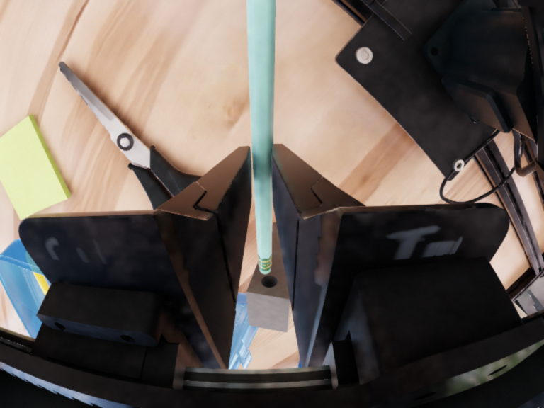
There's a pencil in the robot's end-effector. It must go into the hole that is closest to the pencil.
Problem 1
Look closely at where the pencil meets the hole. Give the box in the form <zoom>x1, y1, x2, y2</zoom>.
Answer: <zoom>210, 200, 310, 300</zoom>
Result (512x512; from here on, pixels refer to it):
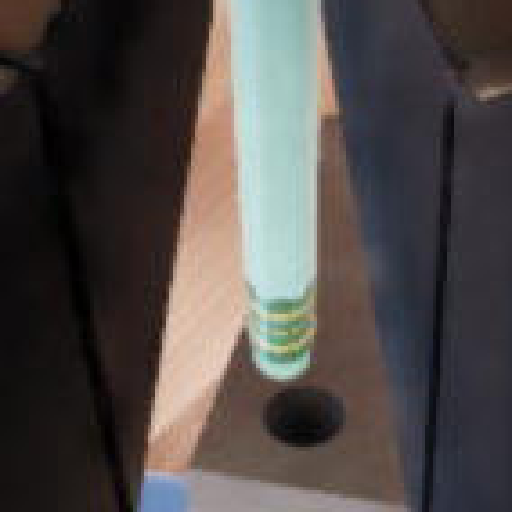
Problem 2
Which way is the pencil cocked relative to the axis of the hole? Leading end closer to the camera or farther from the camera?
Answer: Farther
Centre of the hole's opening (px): (304, 416)
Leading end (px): (282, 358)
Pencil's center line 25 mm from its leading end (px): (279, 241)
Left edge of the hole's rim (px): (262, 416)
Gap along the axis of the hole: 9.5 mm
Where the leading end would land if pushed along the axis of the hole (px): (283, 414)
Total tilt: 17 degrees
